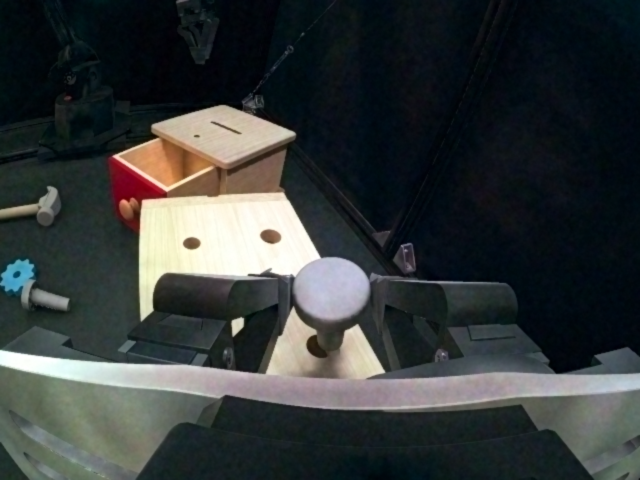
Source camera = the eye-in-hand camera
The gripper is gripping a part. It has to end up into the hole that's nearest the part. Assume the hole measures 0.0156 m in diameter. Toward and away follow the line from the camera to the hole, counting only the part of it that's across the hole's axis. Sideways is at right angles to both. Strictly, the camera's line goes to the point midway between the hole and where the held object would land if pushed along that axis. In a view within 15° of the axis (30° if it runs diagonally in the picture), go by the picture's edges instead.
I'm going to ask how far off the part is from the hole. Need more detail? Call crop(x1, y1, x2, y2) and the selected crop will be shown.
crop(290, 250, 420, 380)
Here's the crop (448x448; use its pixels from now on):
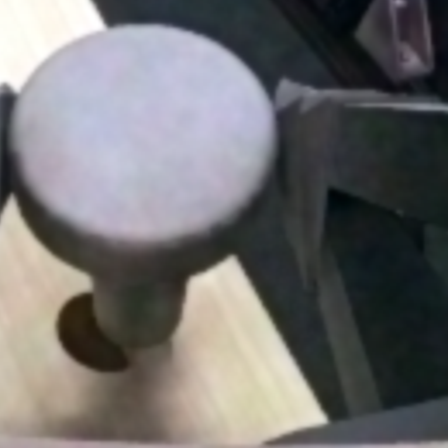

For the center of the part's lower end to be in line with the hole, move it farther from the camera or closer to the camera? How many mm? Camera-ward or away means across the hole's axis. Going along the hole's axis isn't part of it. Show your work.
Lower end at [138, 310], hole at [102, 330]
Gap along the axis ≈ 3.3 mm
Pushed straight in, it lands at [133, 320]
Its miss has a component of 23.2 px farther from the camera
Scale that way ≈ 4.94 px/mm
Offset = 23.2 / 4.94 = 4.7 mm
=> Closer, 4.7 mm

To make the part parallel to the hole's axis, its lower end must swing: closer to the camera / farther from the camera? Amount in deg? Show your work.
Lower end at [138, 310]
50 mm back along its center line: [142, 147]
If it were straight, that would be at [241, 114]
The difference has a component of 61.1 px closer to the camera
At about 5.5 px/mm, that's 61.1 / 5.5 = 11.1 mm
Its tail end leans asin(11.1 / 50) = 13° that way, so its lower end points farther from the camera
=> Closer, 13°

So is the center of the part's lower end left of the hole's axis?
No

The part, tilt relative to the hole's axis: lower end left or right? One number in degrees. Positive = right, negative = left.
11

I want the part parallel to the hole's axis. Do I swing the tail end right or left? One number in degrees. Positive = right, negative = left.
11
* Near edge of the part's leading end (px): [121, 347]
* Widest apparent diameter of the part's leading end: 88 px
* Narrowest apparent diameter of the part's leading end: 78 px
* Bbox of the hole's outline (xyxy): [56, 291, 148, 372]
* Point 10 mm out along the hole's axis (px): [118, 300]
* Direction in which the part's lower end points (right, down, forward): [0.02, 0.68, 0.74]
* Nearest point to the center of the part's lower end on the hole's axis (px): [107, 321]
